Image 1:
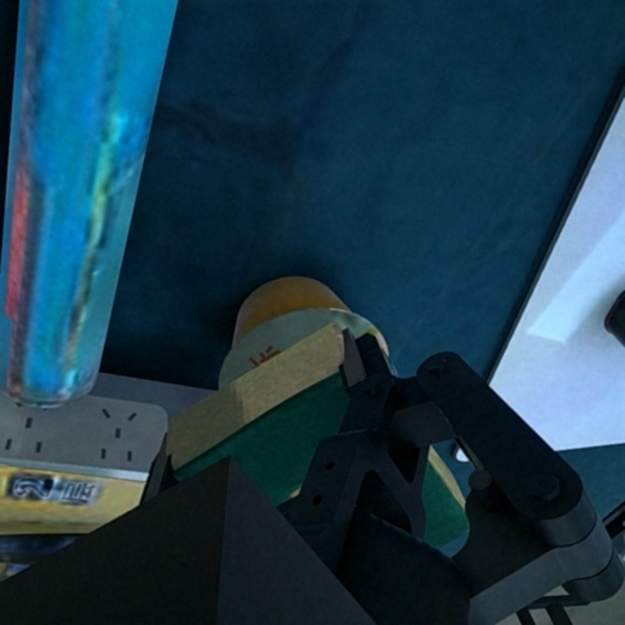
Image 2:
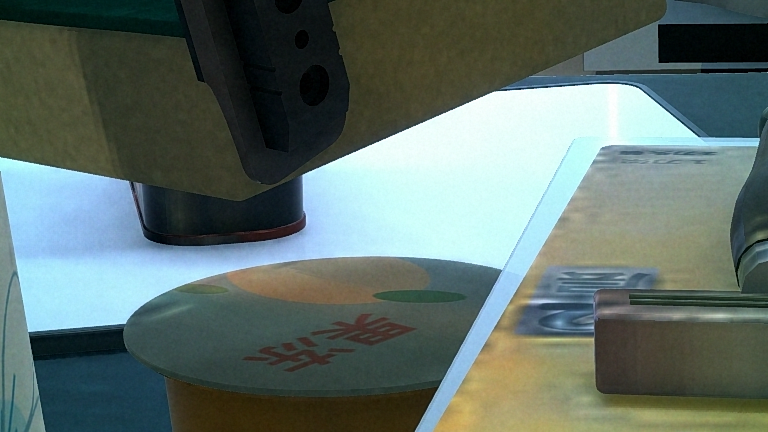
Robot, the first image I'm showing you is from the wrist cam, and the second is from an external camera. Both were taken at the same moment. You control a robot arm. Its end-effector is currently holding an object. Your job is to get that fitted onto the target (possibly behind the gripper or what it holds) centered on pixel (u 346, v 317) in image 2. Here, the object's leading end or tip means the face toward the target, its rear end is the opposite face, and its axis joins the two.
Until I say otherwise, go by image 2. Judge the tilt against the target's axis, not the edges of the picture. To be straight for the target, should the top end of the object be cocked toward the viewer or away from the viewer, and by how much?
Away from the viewer, 3°
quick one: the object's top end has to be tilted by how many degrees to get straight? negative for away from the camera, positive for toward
-3°
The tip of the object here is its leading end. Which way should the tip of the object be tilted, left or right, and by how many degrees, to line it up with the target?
Left, 5 degrees
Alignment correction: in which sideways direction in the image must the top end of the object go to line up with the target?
Right
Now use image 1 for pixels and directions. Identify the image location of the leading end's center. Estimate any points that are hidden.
x=327, y=449
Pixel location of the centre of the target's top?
x=306, y=377
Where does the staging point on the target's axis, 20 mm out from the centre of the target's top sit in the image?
x=315, y=408
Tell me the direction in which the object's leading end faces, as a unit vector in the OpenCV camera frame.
[-0.20, -0.54, 0.82]
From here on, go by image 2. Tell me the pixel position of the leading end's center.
x=324, y=87
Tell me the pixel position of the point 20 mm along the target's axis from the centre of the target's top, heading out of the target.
x=341, y=213
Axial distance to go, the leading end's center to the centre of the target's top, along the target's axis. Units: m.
0.0439 m
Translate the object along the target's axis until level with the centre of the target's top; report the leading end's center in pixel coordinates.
x=335, y=320
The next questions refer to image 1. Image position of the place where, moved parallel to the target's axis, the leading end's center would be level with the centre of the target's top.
x=304, y=374
